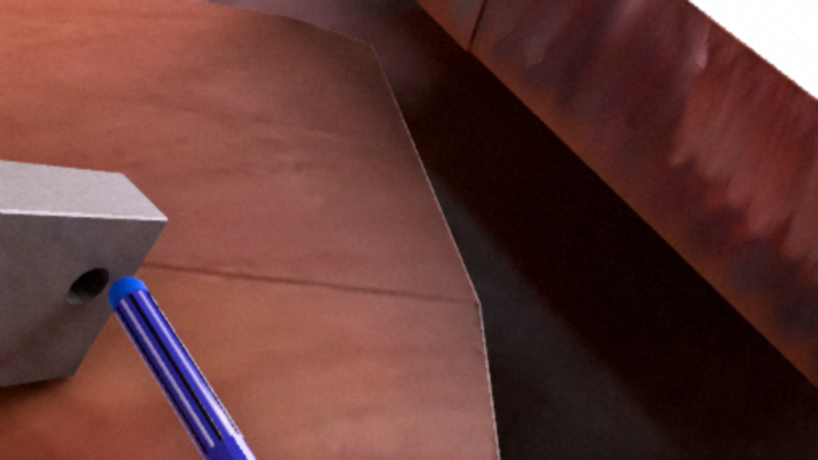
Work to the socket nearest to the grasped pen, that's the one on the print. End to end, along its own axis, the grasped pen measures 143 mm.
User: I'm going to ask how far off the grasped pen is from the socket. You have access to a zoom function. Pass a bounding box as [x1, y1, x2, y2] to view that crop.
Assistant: [0, 180, 280, 460]
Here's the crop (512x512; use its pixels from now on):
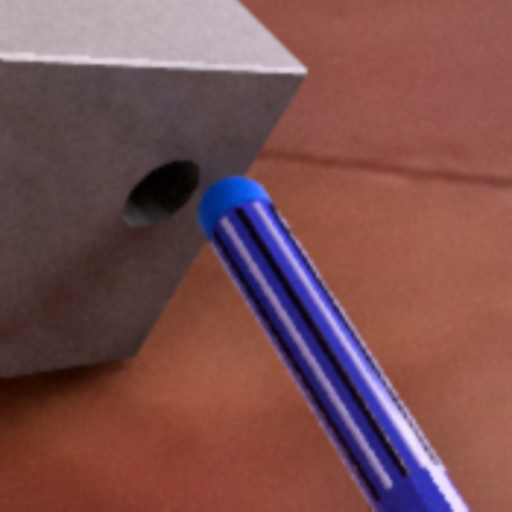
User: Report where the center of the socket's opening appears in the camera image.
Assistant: (162, 193)
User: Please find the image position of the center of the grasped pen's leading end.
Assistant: (223, 195)
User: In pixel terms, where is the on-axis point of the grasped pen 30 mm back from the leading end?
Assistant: (371, 430)
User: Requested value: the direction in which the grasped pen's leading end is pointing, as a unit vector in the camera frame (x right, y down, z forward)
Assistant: [-0.59, -0.65, 0.48]
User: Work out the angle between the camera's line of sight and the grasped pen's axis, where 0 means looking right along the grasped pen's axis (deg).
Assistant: 54°
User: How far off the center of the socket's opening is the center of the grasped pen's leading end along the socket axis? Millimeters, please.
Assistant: 3.5 mm
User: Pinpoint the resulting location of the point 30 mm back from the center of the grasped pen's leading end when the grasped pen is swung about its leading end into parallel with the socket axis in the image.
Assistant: (421, 406)
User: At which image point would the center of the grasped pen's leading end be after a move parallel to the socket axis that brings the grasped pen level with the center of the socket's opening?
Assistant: (202, 172)
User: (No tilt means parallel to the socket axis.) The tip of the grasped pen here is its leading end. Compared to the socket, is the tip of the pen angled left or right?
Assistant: Right.
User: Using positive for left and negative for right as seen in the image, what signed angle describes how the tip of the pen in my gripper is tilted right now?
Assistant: -9°
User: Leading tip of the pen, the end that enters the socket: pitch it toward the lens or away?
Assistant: Toward the lens
